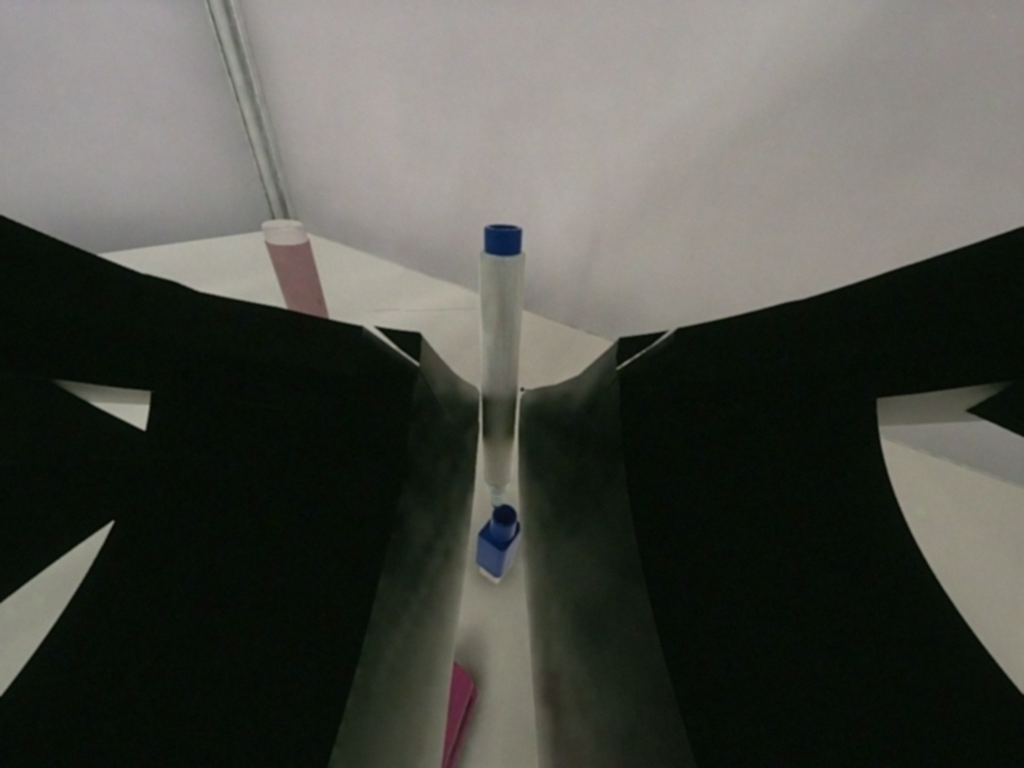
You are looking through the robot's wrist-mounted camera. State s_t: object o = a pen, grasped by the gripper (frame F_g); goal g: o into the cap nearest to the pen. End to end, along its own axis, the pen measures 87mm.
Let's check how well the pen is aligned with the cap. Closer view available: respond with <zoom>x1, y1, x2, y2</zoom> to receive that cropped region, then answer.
<zoom>430, 430, 550, 550</zoom>
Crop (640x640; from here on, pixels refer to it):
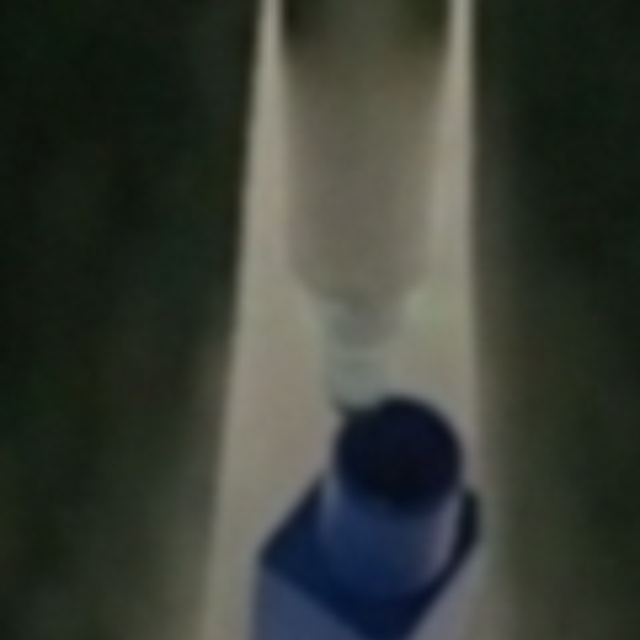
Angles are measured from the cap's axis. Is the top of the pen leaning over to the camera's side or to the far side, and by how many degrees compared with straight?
To the far side, 3.3 degrees.
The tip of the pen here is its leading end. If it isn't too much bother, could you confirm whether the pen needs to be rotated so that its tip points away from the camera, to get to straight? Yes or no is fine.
Yes
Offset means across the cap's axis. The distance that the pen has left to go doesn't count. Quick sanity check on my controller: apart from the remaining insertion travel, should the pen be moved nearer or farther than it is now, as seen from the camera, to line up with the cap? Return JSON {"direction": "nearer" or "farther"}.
{"direction": "farther"}
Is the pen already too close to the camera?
Yes
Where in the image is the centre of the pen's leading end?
(355, 409)
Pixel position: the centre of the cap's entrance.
(398, 452)
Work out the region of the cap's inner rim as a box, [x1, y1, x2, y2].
[342, 401, 454, 505]
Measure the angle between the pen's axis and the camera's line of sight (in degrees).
35.6
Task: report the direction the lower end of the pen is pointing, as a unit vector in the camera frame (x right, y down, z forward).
[-0.04, 0.83, 0.56]
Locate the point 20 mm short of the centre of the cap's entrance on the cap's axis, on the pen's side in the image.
(429, 267)
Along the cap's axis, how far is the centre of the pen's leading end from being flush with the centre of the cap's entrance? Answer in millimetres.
5.2 mm
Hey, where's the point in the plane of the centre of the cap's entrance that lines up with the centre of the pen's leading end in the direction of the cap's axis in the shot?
(349, 454)
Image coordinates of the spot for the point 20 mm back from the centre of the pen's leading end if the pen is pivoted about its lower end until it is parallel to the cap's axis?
(383, 212)
